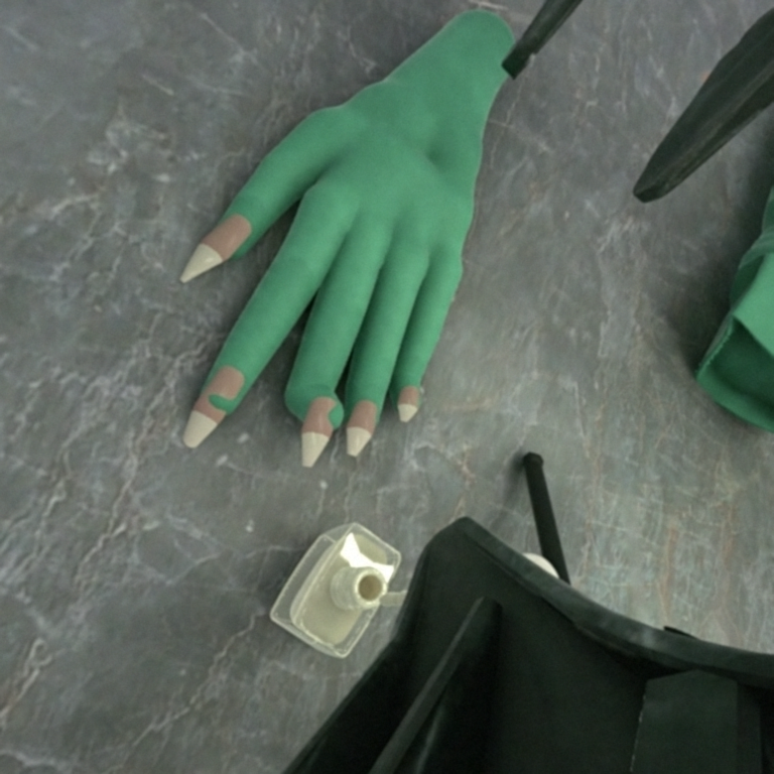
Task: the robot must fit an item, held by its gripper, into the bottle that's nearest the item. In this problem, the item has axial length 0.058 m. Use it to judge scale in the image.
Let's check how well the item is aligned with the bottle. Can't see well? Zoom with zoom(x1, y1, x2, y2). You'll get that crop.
zoom(320, 550, 430, 660)
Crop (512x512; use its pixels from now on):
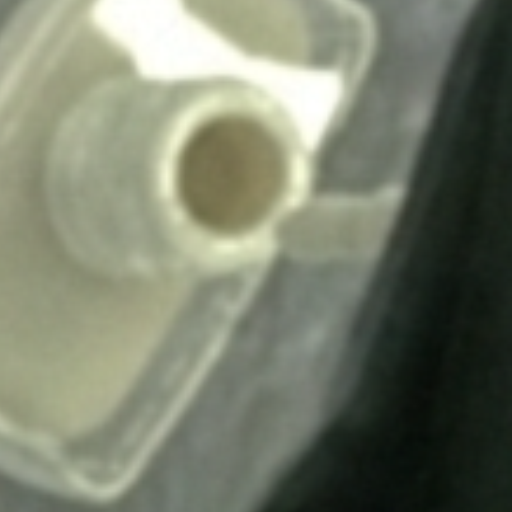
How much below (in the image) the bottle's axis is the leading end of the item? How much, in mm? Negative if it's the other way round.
3.1
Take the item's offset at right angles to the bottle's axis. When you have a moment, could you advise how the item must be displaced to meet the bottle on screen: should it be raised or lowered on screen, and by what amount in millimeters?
Raised, 3.1 mm
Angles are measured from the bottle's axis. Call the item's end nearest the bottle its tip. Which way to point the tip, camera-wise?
Away from the camera.
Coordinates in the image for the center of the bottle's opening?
[231, 173]
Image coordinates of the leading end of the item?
[287, 228]
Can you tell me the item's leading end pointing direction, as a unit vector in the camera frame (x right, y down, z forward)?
[-0.51, 0.29, 0.81]
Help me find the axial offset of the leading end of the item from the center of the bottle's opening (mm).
7.2 mm
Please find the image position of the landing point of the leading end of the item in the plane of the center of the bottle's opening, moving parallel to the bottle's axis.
[234, 228]
